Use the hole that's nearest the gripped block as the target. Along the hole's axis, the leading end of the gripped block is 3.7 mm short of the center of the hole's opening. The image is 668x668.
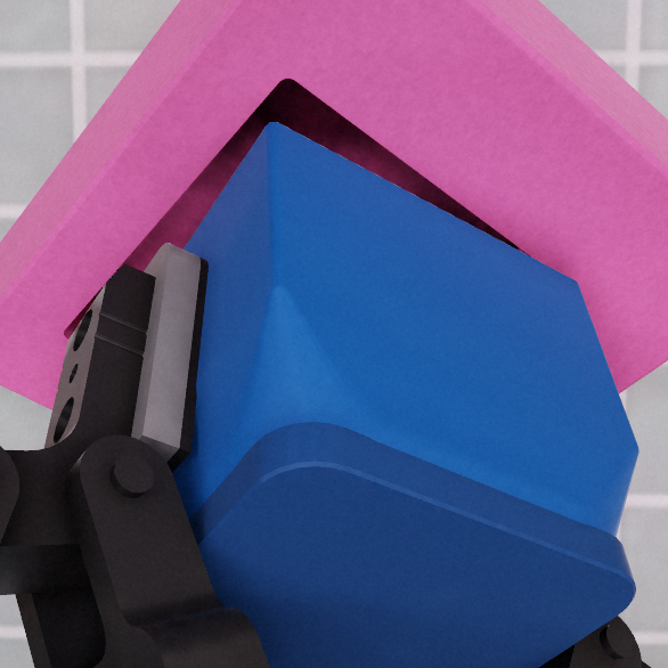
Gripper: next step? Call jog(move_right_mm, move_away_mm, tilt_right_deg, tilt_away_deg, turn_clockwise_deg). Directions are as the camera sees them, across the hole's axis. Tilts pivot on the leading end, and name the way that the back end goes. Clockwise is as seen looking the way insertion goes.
jog(-2.8, -1.3, -1, 0, 7)

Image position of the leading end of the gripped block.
[331, 331]

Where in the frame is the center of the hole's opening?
[314, 313]

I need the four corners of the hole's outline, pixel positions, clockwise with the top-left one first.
[286, 74], [576, 290], [334, 478], [60, 335]

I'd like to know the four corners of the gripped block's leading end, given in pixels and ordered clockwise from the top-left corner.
[270, 116], [581, 282], [373, 482], [96, 377]

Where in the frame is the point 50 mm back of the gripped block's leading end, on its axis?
[352, 570]

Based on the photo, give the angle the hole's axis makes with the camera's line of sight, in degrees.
41 degrees

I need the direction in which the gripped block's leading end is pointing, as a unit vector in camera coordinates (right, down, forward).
[-0.04, -0.71, 0.70]

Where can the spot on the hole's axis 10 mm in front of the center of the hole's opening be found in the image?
[316, 351]

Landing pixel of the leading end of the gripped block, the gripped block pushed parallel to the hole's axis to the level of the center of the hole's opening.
[330, 317]
